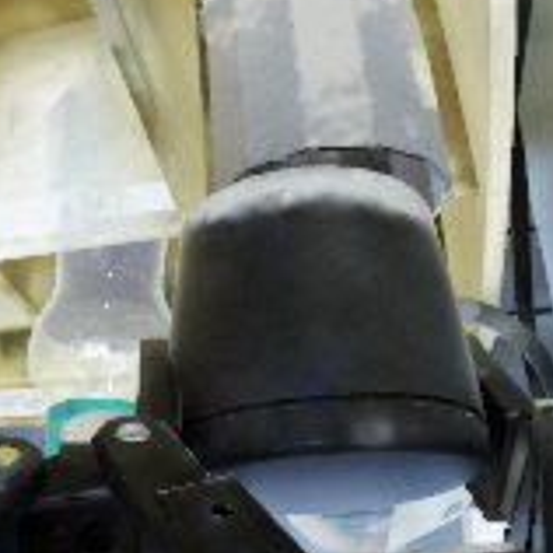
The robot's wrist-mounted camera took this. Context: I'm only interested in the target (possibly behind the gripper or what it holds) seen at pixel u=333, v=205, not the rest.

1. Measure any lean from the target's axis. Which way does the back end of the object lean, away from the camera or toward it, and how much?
Toward the camera, 3.5 degrees.
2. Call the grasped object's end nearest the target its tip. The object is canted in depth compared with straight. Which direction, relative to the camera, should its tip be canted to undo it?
Toward the camera
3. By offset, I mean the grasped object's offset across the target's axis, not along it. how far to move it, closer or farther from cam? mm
farther, 3.6 mm
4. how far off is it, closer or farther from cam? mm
closer, 3.6 mm
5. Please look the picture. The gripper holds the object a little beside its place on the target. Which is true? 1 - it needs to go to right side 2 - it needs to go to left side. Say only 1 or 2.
1
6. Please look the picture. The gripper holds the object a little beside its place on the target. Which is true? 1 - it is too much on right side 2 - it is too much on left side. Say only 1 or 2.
2
